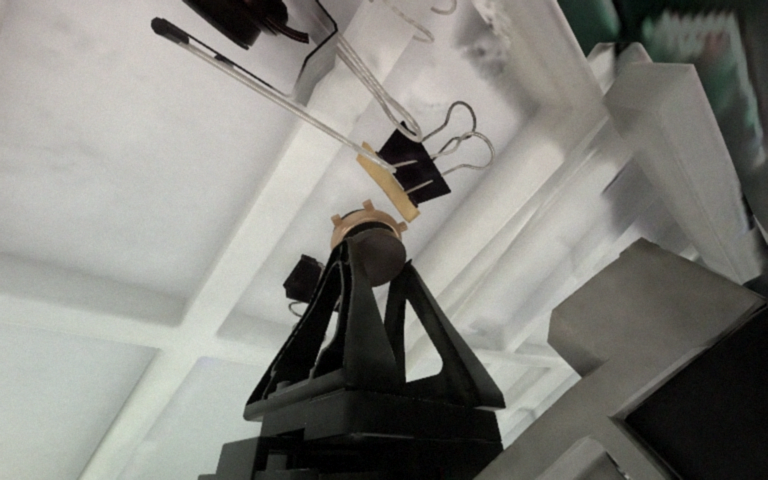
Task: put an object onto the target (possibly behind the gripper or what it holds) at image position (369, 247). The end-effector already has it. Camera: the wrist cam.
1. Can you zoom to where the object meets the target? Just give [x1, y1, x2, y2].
[300, 180, 450, 330]
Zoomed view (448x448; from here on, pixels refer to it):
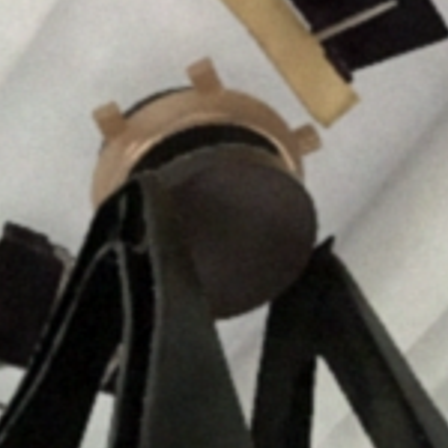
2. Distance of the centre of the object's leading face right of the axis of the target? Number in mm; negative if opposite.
0
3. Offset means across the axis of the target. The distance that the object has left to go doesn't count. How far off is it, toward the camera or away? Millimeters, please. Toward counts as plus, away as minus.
+2 mm
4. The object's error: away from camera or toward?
Toward the camera.
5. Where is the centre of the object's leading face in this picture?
(215, 224)
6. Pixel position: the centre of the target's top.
(206, 202)
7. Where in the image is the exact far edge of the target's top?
(239, 272)
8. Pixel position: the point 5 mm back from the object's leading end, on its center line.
(223, 241)
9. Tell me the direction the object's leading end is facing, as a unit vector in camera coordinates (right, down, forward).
[-0.30, -0.54, 0.79]
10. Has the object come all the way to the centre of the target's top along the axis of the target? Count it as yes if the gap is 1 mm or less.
no
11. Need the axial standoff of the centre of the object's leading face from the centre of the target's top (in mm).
10
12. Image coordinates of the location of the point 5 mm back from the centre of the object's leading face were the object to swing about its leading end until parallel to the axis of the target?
(223, 241)
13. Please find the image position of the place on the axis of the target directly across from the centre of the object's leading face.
(221, 233)
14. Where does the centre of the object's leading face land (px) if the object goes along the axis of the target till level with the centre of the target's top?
(201, 194)
